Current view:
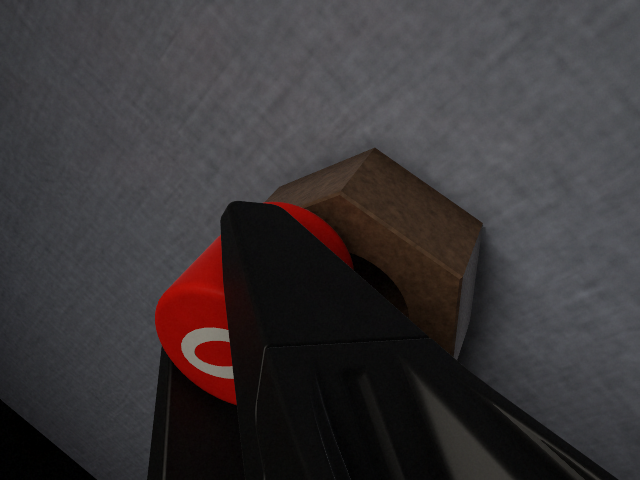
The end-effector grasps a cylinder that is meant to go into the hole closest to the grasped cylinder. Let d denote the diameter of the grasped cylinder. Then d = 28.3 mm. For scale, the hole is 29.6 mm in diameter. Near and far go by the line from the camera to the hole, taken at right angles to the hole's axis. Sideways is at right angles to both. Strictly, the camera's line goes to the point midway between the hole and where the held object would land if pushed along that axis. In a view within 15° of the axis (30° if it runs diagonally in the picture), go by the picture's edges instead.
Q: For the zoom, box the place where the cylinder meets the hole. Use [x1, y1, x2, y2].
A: [200, 80, 590, 470]
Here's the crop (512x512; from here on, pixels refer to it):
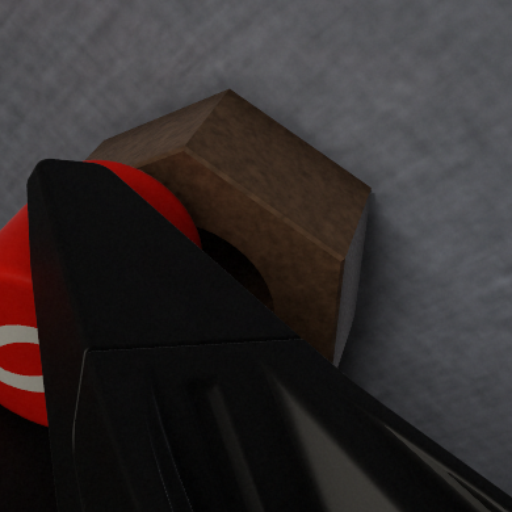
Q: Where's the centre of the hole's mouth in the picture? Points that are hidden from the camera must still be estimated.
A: (188, 296)
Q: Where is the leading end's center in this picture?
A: (121, 233)
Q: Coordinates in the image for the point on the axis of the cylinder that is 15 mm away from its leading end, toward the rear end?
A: (77, 291)
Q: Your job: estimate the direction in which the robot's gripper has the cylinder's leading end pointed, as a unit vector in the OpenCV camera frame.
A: [0.39, -0.54, 0.75]
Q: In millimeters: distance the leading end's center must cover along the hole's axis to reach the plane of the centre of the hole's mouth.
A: 2 mm
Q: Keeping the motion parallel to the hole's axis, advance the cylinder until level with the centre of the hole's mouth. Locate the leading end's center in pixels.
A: (128, 225)
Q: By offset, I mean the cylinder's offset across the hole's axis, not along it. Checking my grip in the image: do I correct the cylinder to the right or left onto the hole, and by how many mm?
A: Right, 15 mm
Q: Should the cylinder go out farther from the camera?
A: Yes
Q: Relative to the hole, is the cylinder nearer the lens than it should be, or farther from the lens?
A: Nearer
